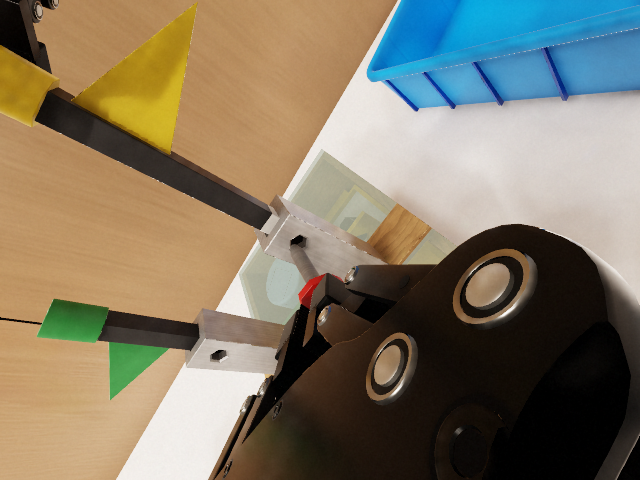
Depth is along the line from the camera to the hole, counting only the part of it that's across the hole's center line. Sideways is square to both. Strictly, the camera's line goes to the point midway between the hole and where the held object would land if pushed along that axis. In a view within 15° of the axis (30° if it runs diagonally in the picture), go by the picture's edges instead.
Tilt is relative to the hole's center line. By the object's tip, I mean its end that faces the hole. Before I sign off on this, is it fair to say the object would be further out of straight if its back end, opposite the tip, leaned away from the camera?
Yes

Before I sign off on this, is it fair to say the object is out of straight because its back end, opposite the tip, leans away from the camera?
Yes

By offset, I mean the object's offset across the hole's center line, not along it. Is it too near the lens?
Yes

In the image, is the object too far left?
Yes
